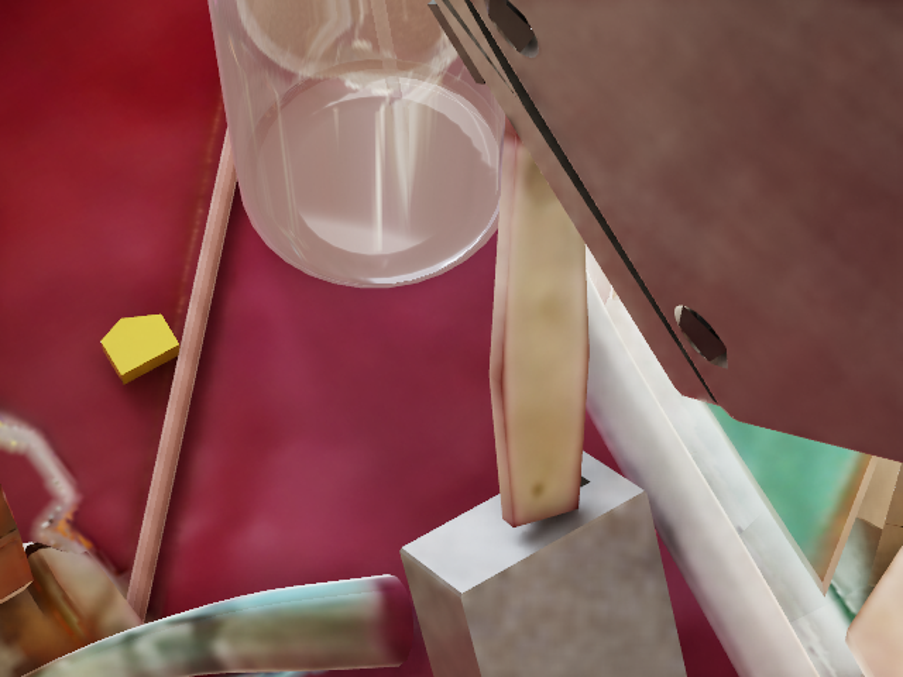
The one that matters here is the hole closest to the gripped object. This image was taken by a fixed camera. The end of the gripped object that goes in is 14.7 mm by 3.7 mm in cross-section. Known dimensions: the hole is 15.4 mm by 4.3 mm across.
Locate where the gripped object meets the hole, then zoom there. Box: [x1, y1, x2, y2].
[230, 217, 690, 677]
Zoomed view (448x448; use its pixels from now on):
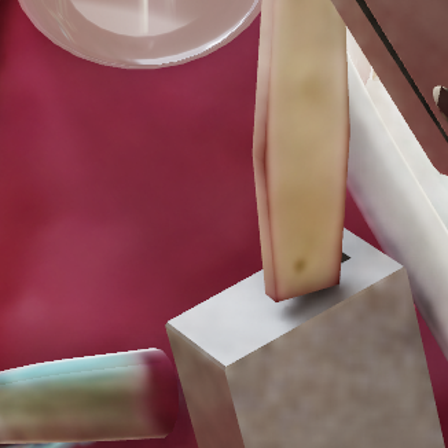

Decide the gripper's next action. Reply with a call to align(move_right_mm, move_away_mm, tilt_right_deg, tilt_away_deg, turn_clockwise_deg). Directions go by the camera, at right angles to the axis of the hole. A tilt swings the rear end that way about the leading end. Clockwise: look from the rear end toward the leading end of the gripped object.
align(1.6, 6.6, -13, -6, -3)
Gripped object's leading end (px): (302, 290)
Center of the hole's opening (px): (308, 273)
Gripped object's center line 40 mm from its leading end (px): (304, 72)
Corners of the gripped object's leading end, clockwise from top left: (264, 294), (328, 277), (340, 286), (275, 303)
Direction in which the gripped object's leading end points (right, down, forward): [0.00, 0.92, 0.40]
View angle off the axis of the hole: 56 degrees
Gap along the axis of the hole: 1.3 mm
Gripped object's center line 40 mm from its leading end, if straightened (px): (254, 90)
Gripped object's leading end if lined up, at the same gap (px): (306, 267)
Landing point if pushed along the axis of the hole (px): (303, 296)
